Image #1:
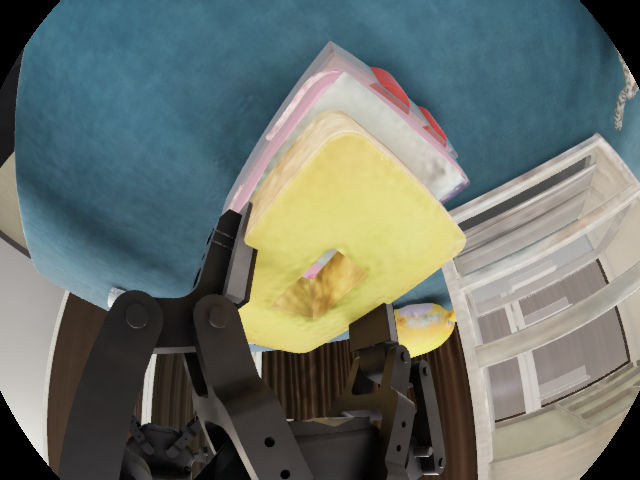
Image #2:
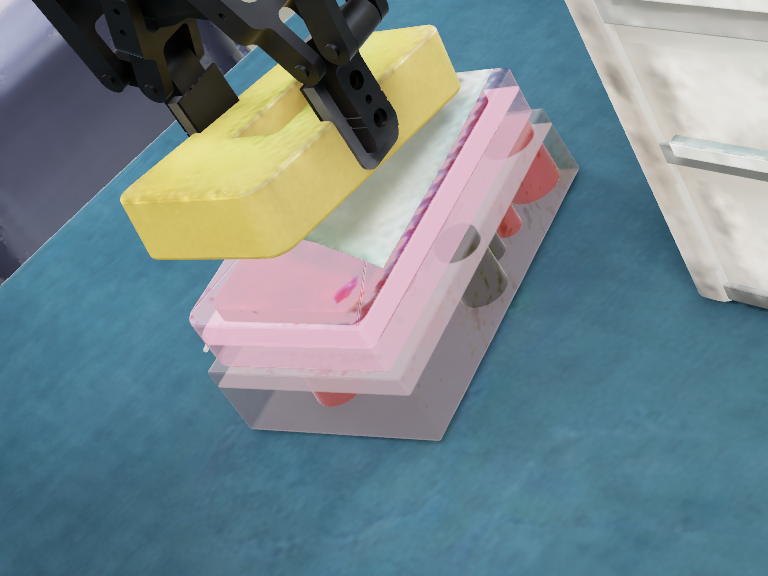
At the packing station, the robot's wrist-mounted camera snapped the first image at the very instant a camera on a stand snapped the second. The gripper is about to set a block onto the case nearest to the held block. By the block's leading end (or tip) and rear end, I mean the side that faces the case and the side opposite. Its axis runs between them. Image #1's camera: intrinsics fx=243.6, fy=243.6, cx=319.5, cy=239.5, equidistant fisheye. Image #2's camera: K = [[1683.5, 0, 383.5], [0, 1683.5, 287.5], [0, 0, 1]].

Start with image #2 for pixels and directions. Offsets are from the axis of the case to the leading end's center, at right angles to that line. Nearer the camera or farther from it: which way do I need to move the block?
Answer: Nearer the camera.

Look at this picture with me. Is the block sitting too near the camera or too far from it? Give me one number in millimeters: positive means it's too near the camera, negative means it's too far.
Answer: -2.6 mm

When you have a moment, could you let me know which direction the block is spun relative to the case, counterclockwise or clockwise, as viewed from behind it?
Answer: Clockwise

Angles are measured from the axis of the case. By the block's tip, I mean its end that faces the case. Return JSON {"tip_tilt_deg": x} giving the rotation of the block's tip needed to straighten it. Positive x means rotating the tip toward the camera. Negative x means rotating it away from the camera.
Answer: {"tip_tilt_deg": -10}

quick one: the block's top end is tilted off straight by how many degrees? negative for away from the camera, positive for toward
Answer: -10°

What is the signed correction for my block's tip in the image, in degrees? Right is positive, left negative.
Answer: 6°

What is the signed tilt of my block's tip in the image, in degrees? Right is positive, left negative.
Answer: -6°

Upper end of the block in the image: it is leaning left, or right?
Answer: right

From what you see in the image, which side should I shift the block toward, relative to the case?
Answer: The right

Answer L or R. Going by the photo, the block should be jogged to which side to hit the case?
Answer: R

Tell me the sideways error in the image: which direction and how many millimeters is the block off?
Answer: Left, 6.9 mm
